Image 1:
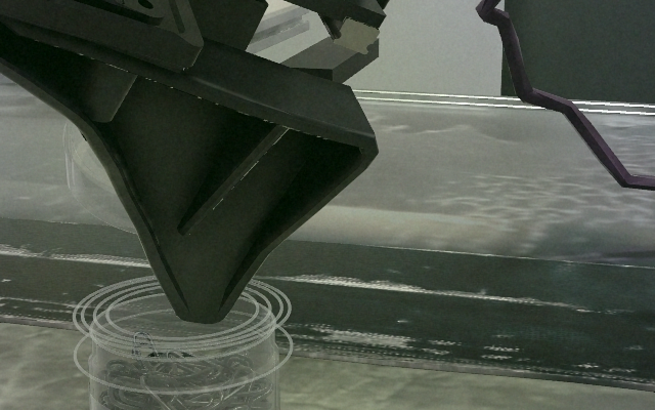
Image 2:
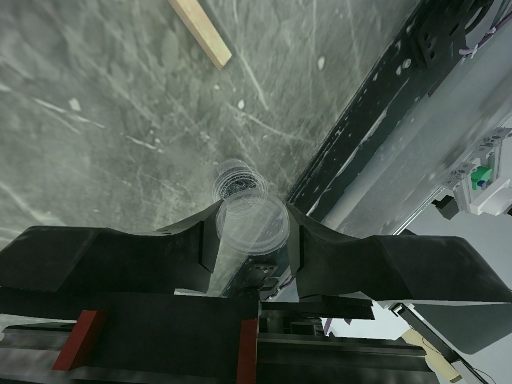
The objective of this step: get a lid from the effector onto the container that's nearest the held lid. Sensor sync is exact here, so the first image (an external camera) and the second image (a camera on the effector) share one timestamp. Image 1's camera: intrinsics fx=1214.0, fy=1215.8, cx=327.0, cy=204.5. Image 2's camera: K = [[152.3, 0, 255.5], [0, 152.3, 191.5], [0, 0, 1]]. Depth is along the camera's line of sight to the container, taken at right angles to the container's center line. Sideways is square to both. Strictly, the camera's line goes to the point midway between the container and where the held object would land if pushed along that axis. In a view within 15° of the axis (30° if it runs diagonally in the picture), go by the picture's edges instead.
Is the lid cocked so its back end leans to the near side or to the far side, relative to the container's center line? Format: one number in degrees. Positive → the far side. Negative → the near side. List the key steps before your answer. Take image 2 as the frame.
Leading end at (253, 220)
10 mm back along its center line: (252, 228)
If it were straight, that would be at (257, 227)
The difference has a component of 1.6 px to the near side
At about 0.88 px/mm, that's 1.6 / 0.88 = 1.8 mm
Its back end leans asin(1.8 / 10) = 10° that way, so its leading end points to the far side
=> -10
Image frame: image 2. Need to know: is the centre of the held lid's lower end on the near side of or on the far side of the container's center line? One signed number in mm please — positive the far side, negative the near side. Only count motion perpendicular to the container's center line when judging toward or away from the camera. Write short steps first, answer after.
Image 2: leading end at (253, 220), container at (242, 196)
Image 1: leading end at (179, 168), container at (182, 307)
Let g be the gap along the axis, d the offset away from image 2's camera, and s the offset to the right in image 2
s ≈ -1.9 mm
In image 2 it looks 21.7 mm out along the axis: 0.57 g + 0.82 d + 0.01 s = 21.7
In image 1 it looks 36.4 mm out along the axis: 0.94 g + 0.18 d + 0.3 s = 36.4
Solving: g = 39.5 mm, d = -1.0 mm
=> -1.0
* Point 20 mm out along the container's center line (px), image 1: (180, 237)
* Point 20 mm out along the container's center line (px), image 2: (248, 206)
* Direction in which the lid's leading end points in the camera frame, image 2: [0.05, -0.47, 0.88]
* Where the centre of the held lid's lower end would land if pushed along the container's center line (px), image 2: (240, 196)
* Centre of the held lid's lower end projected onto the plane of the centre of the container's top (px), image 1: (184, 310)
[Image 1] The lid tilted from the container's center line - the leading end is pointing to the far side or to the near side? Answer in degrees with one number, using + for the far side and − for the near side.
23
